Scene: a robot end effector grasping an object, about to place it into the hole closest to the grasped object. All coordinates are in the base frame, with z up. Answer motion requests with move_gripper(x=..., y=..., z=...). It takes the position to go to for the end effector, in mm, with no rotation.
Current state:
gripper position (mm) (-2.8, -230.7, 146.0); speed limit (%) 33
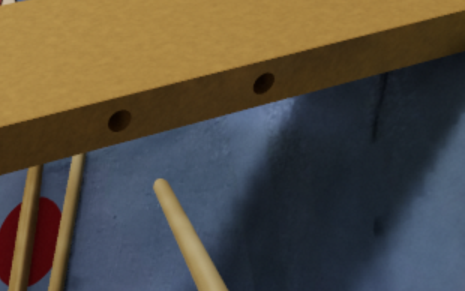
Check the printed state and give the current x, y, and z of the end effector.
(-2.8, -230.7, 146.0)
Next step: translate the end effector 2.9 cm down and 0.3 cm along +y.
move_gripper(x=-2.8, y=-227.7, z=117.0)
